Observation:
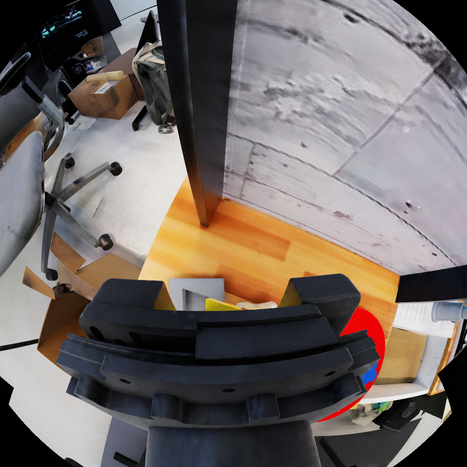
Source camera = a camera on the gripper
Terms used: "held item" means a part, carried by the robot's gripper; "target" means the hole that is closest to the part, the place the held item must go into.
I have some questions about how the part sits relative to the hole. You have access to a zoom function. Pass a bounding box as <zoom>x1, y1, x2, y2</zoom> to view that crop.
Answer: <zoom>160, 240, 310, 390</zoom>
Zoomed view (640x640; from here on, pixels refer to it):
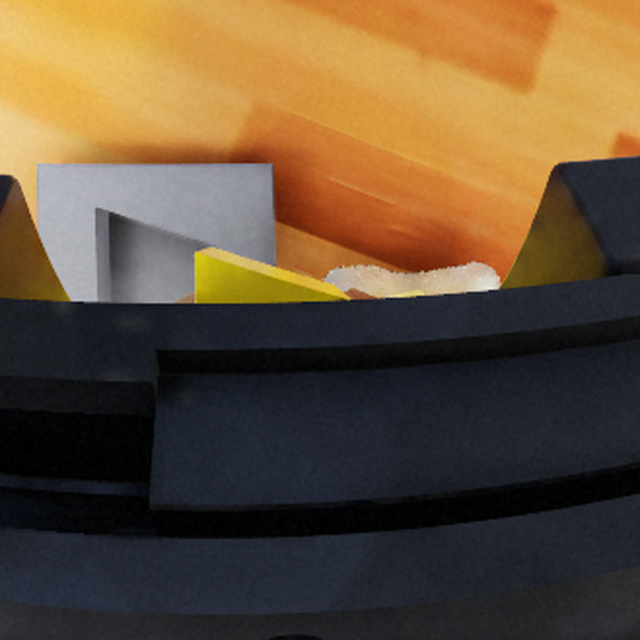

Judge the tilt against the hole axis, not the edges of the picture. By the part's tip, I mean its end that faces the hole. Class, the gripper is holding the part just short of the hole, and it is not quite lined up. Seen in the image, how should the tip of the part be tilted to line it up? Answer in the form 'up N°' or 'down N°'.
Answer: up 5°

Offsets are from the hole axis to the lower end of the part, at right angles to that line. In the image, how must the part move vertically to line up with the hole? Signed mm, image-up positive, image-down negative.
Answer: +4.6 mm

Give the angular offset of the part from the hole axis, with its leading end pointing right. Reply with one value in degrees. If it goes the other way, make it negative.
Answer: 1

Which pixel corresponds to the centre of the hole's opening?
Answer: (158, 308)

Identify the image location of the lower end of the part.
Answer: (276, 353)

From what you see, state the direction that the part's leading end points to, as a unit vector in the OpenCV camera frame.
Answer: [-0.05, 0.30, 0.95]

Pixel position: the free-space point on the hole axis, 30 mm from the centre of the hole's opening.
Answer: (141, 331)

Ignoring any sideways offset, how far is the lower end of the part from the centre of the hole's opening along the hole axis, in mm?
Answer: Hard to tell when looking along the axis: probably 23 to 45 mm. A side view would settle it.

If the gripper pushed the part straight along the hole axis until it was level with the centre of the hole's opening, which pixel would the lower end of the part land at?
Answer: (273, 328)
